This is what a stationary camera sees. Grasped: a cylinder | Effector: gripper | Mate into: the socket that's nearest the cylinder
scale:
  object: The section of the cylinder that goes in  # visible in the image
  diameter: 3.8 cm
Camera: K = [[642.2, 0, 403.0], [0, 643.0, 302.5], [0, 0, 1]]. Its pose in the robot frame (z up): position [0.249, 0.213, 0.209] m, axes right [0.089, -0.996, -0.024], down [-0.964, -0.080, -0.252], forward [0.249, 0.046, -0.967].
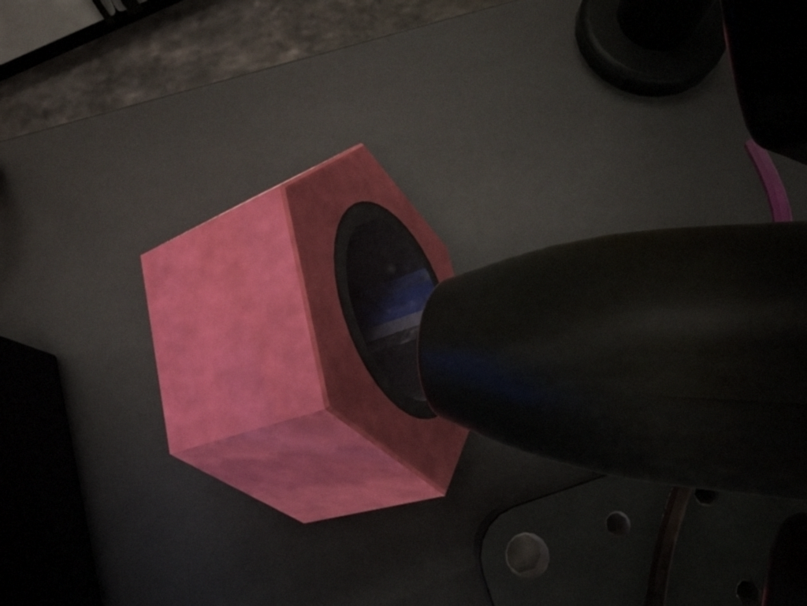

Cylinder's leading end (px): (442, 348)
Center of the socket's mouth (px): (402, 307)
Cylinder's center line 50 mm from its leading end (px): (757, 358)
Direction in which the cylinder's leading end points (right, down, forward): [-0.89, 0.00, 0.46]
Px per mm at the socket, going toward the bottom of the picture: 4.6
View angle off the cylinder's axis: 66°
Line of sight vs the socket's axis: 64°
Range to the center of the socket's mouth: 13.9 cm
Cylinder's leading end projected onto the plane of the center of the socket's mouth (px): (379, 368)
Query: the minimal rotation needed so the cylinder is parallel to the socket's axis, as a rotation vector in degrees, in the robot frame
[-4, 7, 15]
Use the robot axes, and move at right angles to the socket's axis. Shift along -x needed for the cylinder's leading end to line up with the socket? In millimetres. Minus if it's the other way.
-15.5
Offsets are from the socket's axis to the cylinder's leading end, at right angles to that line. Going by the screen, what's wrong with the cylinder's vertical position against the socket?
It's low
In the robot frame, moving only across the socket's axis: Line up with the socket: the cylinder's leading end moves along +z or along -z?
-z
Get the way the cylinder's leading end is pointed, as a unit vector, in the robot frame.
[0.03, 0.90, -0.43]
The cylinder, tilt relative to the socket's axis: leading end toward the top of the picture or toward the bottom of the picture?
Up
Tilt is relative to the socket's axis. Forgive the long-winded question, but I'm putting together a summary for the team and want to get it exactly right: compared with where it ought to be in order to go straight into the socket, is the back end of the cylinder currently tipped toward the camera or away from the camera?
Toward
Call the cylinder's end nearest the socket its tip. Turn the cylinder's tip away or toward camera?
toward
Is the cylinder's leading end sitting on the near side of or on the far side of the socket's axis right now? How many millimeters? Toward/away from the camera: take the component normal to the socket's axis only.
Near side, 17.9 mm
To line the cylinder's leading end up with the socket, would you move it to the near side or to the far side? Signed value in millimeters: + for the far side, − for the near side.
17.9
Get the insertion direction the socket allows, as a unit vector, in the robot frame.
[-0.26, 0.84, -0.48]
